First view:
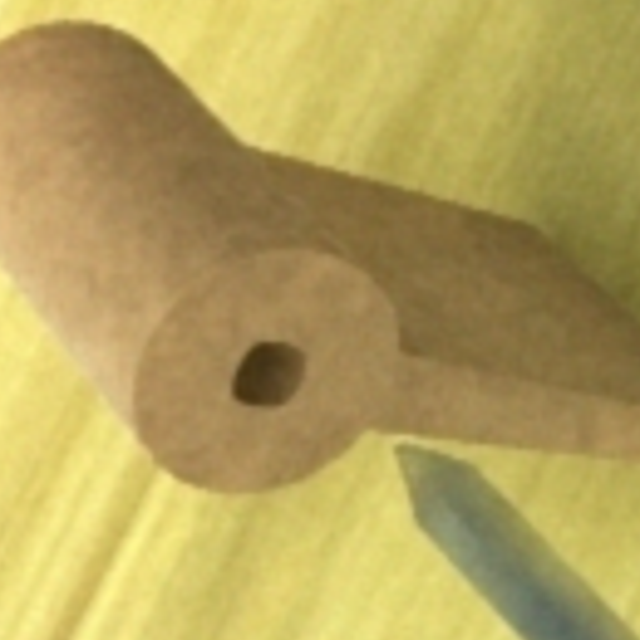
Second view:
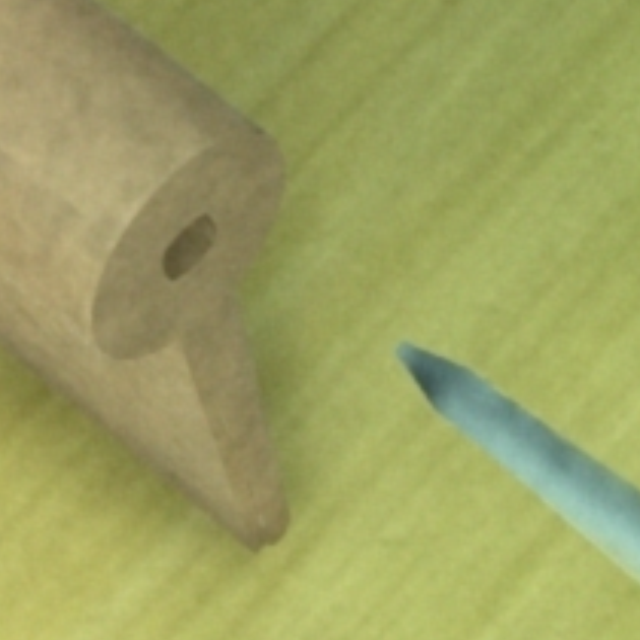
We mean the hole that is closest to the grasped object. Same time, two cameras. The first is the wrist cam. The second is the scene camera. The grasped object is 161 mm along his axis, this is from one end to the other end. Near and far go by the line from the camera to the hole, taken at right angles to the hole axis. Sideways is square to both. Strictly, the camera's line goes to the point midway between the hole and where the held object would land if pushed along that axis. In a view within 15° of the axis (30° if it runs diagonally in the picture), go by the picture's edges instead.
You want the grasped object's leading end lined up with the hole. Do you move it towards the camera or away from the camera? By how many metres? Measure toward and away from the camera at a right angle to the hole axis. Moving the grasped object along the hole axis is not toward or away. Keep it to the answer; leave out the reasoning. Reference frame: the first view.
away, 0.002 m
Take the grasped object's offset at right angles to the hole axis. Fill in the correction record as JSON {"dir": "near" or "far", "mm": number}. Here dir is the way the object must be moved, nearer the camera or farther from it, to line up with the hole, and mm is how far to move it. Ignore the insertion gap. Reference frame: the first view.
{"dir": "far", "mm": 2}
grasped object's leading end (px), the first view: (403, 449)
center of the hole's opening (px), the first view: (269, 374)
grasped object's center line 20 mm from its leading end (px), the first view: (541, 598)
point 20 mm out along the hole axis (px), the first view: (387, 509)
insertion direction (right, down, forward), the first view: [-0.58, -0.51, 0.63]
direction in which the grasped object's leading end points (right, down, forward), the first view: [-0.59, -0.51, 0.63]
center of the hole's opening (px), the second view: (189, 247)
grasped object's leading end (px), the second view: (401, 347)
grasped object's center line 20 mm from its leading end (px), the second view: (591, 497)
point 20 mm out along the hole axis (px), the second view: (372, 393)
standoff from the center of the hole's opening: 0.019 m
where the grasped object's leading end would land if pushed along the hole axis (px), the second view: (227, 210)
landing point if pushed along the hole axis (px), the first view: (290, 325)
